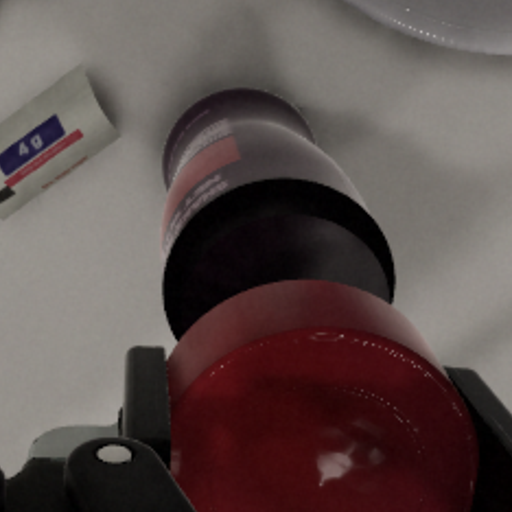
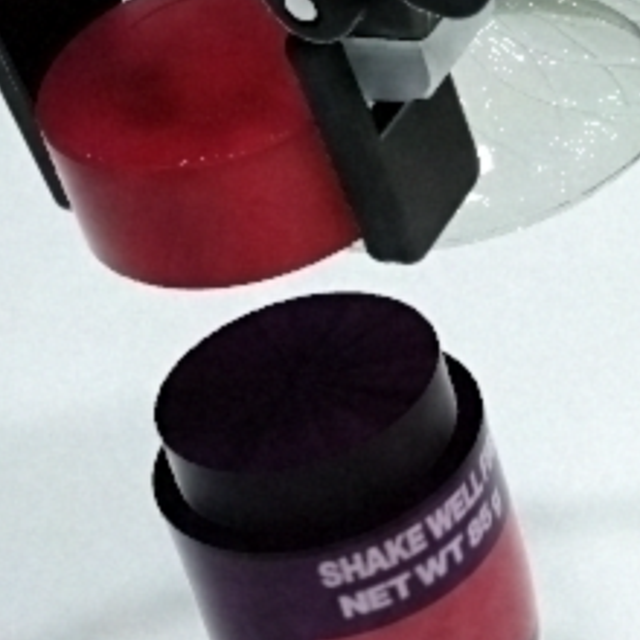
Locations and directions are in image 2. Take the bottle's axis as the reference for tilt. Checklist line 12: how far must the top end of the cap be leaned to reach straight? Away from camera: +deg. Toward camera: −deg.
3°
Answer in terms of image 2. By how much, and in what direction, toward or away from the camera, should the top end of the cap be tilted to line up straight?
3° away from the camera
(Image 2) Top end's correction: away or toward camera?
away
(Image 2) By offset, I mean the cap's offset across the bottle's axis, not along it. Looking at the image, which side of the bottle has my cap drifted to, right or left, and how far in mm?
Right, 3.9 mm
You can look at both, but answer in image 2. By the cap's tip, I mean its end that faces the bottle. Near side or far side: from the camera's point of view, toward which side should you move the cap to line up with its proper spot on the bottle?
Near side
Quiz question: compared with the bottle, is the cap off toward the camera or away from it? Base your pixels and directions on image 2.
Away from it
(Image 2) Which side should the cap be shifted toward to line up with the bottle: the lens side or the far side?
the lens side
